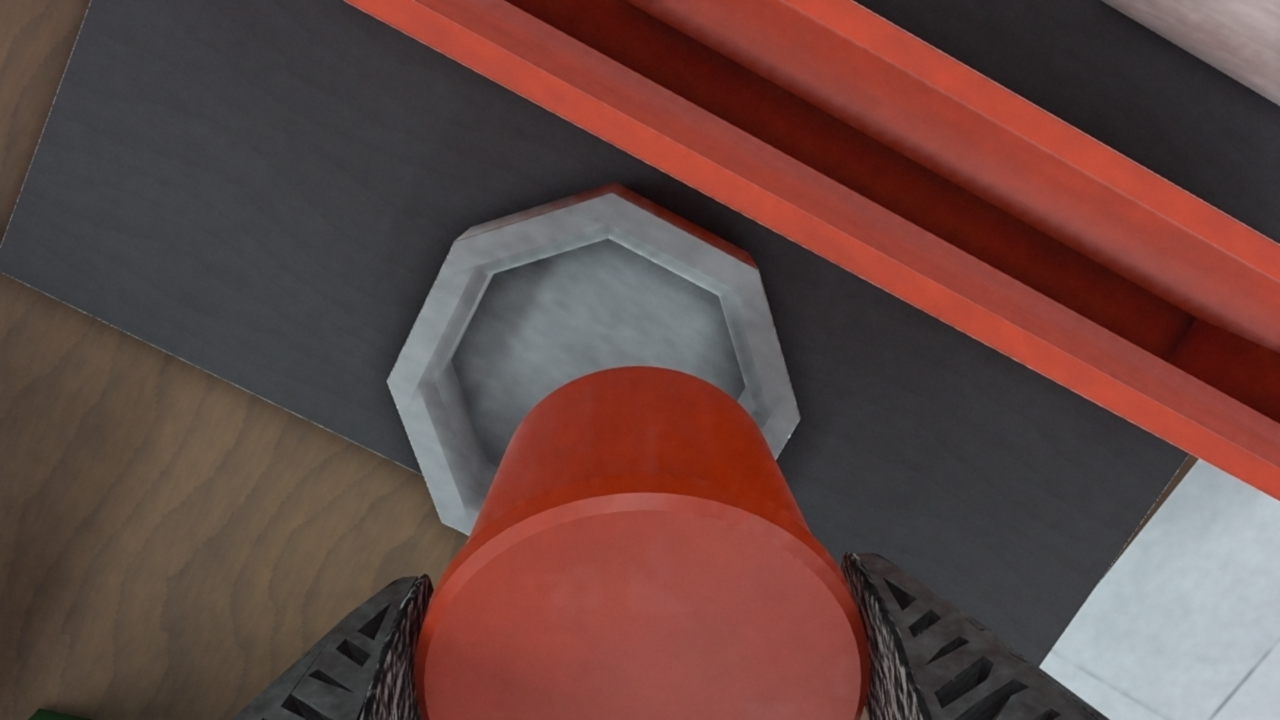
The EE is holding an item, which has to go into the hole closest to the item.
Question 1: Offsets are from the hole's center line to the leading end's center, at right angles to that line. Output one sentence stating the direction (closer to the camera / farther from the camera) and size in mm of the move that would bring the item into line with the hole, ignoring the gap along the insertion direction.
Move it 2.2 mm closer to the camera.
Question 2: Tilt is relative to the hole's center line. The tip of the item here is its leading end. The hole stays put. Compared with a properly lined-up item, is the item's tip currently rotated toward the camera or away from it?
The tip is rotated 9° toward the camera.
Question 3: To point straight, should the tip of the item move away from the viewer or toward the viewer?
away
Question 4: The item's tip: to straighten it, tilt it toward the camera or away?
Away, by 9°.
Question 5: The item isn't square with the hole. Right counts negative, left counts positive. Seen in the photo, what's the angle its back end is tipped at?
-2°
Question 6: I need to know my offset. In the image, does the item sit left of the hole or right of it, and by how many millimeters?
Right of it, 6.6 mm
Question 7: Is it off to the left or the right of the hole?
right
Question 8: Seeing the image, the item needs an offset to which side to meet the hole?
The left
